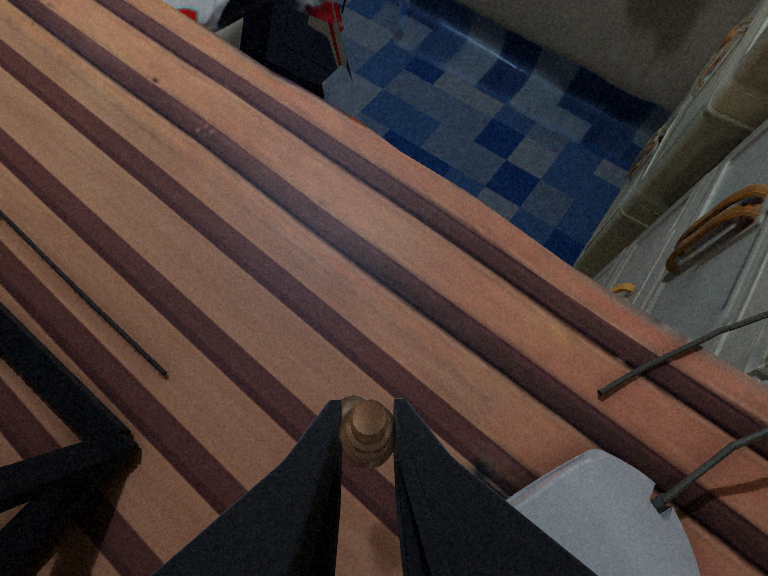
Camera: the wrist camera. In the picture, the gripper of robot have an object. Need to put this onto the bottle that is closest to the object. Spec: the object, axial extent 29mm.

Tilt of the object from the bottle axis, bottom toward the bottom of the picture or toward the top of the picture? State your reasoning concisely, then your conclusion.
Bottom at (368, 440)
20 mm back along its center line: (368, 426)
If it were straight, that would be at (366, 436)
The difference has a component of 10.0 px toward the top of the picture
At about 4.74 px/mm, that's 10.0 / 4.74 = 2.1 mm
Its back end leans asin(2.1 / 20) = 6° that way, so its bottom points toward the bottom of the picture
=> down
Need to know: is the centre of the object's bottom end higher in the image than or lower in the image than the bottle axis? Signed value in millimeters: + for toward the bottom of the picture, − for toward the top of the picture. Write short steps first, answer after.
Bottom at (368, 440), bottle at (353, 413)
Gap along the axis ≈ 9.8 mm
Pushed straight on, it lands at (369, 442)
Its miss has a component of 28.5 px toward the bottom of the picture
Scale that way ≈ 3.63 px/mm
Offset = 28.5 / 3.63 = 7.9 mm
=> 7.9
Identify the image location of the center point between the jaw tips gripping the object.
(367, 417)
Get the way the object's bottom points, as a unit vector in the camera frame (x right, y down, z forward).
[-0.03, 0.47, 0.88]
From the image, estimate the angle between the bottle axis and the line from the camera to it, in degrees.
7
